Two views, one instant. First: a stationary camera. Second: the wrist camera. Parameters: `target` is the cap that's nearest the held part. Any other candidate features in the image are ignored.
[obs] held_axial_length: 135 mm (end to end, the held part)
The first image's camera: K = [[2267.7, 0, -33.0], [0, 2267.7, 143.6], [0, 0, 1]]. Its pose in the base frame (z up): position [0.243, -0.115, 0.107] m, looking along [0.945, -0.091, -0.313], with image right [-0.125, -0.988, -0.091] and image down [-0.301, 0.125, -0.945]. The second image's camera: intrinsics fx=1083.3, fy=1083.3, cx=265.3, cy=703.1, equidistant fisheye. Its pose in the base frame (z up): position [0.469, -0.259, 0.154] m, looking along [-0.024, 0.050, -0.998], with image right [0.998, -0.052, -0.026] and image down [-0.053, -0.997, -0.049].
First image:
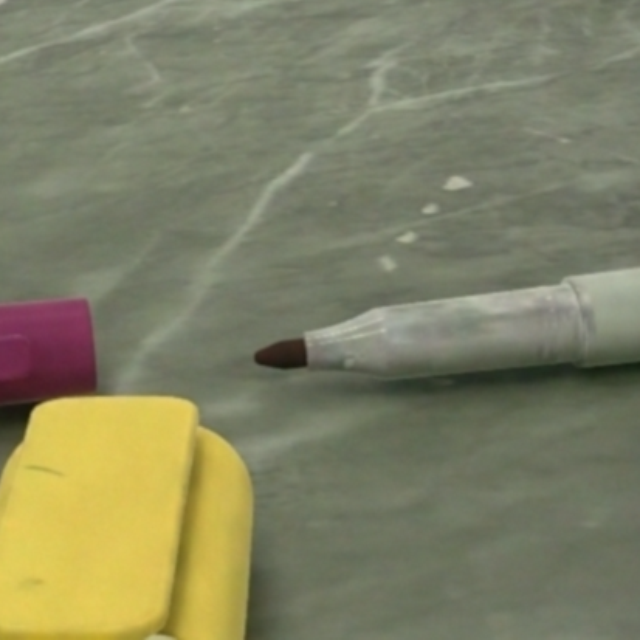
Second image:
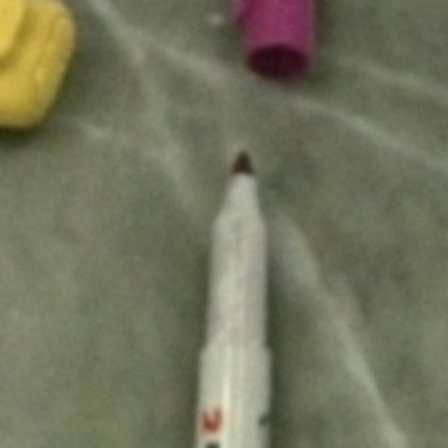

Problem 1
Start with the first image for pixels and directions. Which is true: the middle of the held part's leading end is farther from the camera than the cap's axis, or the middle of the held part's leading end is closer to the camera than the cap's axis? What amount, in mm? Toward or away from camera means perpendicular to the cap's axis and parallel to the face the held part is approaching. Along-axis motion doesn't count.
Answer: Closer, 4.1 mm
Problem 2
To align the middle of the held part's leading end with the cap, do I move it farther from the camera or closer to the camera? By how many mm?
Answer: Farther, 4.1 mm
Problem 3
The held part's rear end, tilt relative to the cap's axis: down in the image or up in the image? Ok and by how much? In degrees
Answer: Up, 1°
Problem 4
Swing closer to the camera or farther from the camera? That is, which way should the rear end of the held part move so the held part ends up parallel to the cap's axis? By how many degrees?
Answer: 0°
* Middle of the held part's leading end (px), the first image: (253, 358)
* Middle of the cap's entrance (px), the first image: (91, 345)
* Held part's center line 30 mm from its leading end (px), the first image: (525, 327)
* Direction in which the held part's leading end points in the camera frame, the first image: [-0.99, 0.11, -0.01]
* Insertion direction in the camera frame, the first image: [-1.00, 0.10, -0.01]
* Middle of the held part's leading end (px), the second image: (243, 151)
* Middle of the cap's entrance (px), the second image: (278, 62)
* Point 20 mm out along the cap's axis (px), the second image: (274, 162)
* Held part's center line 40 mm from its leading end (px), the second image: (234, 383)
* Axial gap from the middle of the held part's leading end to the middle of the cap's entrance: 17.2 mm
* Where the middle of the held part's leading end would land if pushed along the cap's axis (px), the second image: (247, 66)
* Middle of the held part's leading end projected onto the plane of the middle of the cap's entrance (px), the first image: (96, 374)
